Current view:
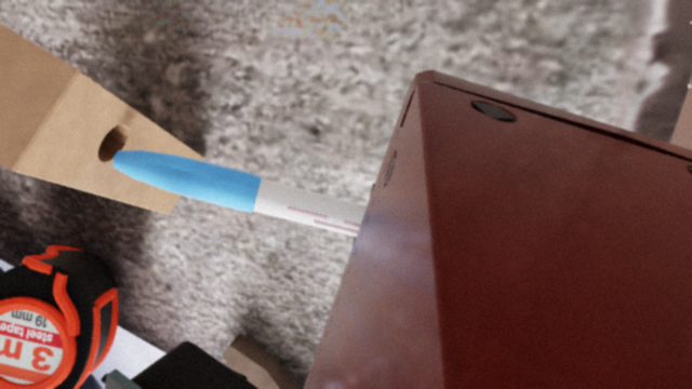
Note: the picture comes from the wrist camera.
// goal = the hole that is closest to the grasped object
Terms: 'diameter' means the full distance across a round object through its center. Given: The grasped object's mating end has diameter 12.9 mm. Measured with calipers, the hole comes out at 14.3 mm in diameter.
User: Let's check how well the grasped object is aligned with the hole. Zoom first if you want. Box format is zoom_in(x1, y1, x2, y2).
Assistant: zoom_in(70, 60, 260, 250)
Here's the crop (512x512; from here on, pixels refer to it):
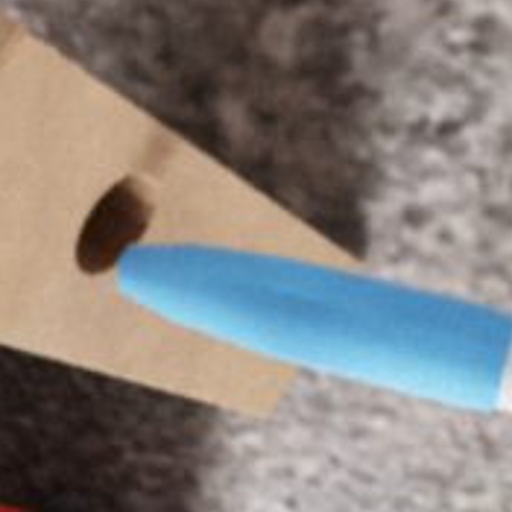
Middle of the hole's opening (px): [117, 223]
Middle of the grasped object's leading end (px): [115, 264]
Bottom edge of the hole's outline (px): [83, 273]
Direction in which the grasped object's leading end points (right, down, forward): [-0.96, -0.25, -0.12]
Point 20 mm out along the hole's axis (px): [252, 304]
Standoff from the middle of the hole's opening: 0.33 cm
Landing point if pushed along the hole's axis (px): [94, 251]
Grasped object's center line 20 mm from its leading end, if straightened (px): [251, 346]

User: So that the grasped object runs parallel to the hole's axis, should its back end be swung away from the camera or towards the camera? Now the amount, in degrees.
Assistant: 10.4 deg towards

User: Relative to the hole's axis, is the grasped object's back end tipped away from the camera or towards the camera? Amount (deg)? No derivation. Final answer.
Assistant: 10.4 deg away

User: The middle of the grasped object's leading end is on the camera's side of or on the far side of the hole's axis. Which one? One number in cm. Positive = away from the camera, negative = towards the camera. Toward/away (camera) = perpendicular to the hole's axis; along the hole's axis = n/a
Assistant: -0.10

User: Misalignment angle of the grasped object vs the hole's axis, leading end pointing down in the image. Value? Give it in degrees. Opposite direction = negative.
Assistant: 17.3
